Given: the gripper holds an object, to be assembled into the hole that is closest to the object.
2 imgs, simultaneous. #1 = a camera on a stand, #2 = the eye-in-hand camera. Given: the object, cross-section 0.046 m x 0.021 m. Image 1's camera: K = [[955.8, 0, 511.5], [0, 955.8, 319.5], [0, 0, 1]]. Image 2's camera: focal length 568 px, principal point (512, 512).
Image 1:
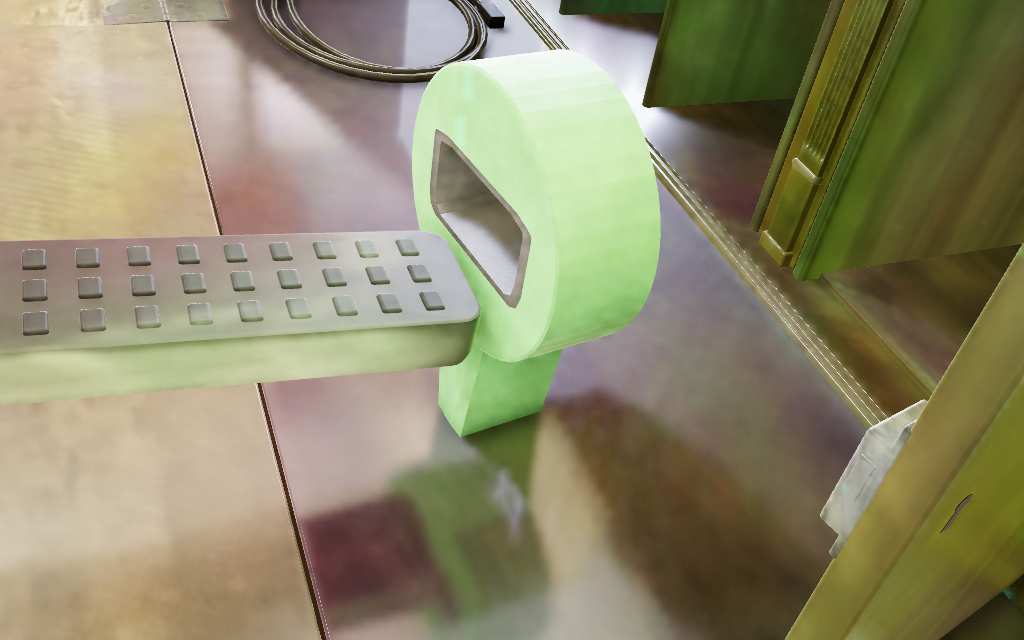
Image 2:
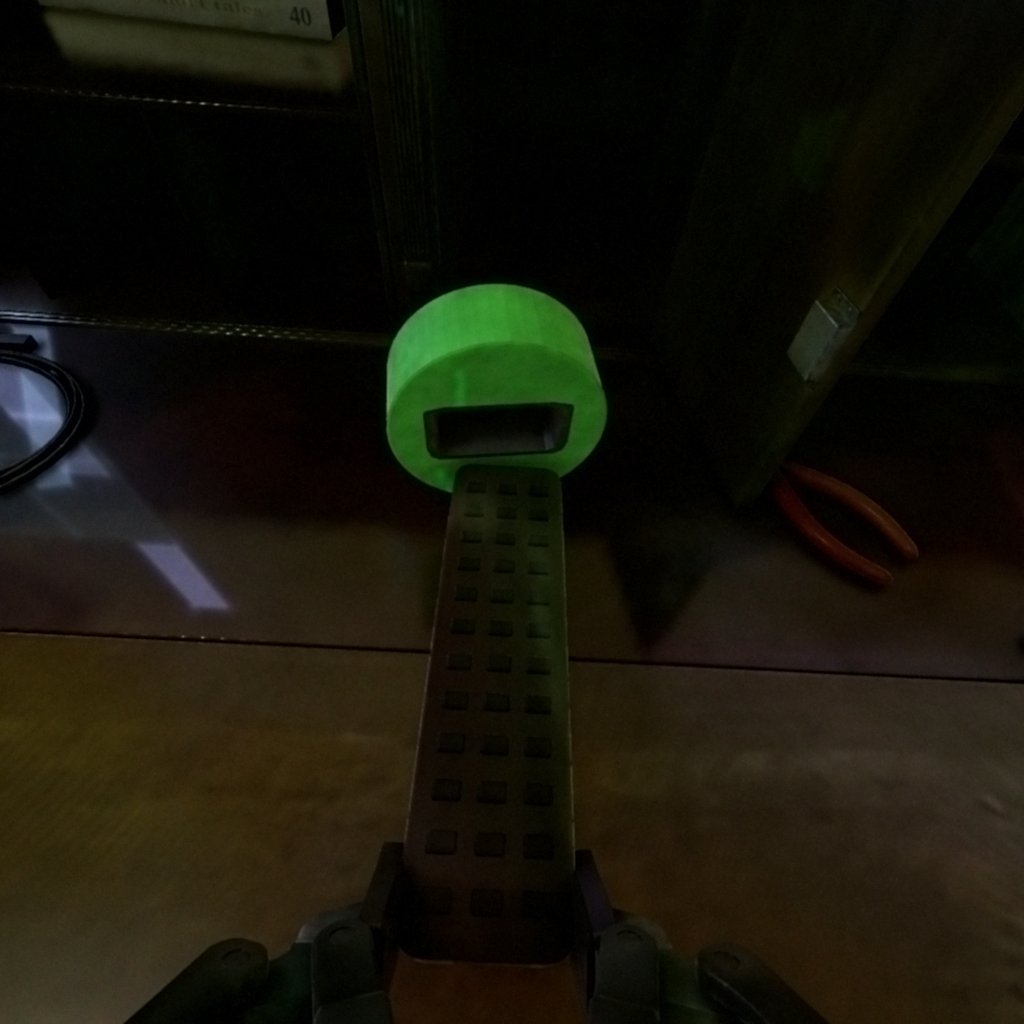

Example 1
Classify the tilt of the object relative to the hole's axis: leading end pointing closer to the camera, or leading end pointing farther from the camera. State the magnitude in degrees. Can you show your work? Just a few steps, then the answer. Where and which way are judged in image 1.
If it were straight, the object would be seen about 66° from end-on
It's seen about 69° from end-on
Its rear end leans 69 - 66 = 3° farther from the camera, so its leading end points closer to the camera
So: Closer, 3°
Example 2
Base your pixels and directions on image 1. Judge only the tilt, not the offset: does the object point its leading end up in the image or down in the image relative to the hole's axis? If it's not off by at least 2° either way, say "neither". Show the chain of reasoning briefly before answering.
Leading end at (459, 295)
50 mm back along its center line: (299, 304)
If it were straight, that would be at (306, 333)
The difference has a component of 29.6 px up in the image
At about 3.44 px/mm, that's 29.6 / 3.44 = 8.6 mm
Its rear end leans asin(8.6 / 50) = 10° that way, so its leading end points down in the image
So: Down
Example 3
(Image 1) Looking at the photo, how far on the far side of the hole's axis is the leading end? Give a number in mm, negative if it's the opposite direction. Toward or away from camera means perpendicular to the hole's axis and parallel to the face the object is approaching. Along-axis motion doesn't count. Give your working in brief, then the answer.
Image 1: leading end at (459, 295), hole at (475, 216)
Image 2: leading end at (507, 479), hole at (498, 431)
Let g be the gap along the axis, d the offset away from image 1's camera, and s the offset downward in image 1
s ≈ 22.3 mm
In image 1 it looks 10.0 mm out along the axis: 0.9 g + 0.44 d - 0.02 s = 10.0
In image 2 it looks 1.0 mm across the axis (right is positive): -0.82 d + 0.57 s = 1.0
Solving: g = 4.6 mm, d = 14.3 mm
So: 14.3
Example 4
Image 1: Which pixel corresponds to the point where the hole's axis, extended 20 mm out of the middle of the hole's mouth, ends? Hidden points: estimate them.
(415, 229)
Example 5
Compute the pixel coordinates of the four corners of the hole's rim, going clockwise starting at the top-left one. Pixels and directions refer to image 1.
(441, 135), (524, 229), (511, 302), (434, 206)
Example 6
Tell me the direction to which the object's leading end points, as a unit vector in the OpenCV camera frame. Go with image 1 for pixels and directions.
[0.91, -0.06, 0.41]
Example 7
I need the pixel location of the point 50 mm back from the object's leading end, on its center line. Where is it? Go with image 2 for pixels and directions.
(502, 571)
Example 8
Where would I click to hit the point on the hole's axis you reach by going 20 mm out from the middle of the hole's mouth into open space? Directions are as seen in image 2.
(503, 469)
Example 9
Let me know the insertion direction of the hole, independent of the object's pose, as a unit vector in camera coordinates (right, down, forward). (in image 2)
[-0.12, -0.82, 0.57]
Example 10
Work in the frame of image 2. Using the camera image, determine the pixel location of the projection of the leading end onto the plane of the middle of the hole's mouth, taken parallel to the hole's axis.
(506, 471)
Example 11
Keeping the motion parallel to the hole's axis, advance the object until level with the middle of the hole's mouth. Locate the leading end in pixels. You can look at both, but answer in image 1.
(472, 292)
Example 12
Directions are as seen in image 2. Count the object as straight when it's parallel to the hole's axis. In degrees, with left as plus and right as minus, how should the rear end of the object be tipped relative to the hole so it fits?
-8°
